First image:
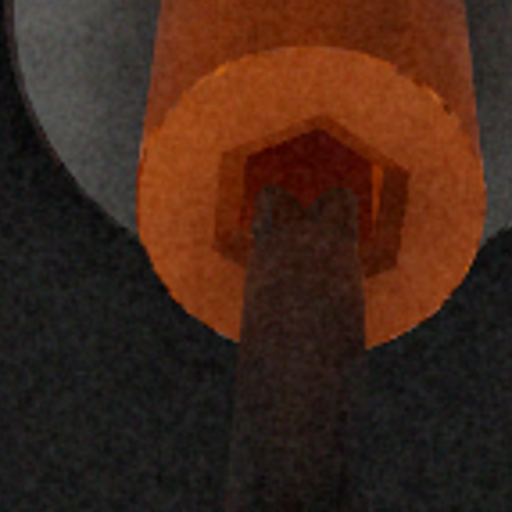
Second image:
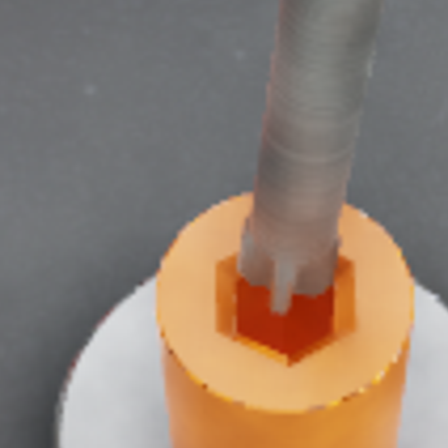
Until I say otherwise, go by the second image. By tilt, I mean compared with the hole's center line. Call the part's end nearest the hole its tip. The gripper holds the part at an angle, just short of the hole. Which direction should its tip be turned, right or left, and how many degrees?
Right, 6 degrees

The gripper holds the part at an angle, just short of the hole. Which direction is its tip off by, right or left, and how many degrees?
Left, 6 degrees

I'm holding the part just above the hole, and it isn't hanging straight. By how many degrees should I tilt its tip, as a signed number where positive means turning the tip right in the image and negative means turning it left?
6°

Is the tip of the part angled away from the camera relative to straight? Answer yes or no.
no
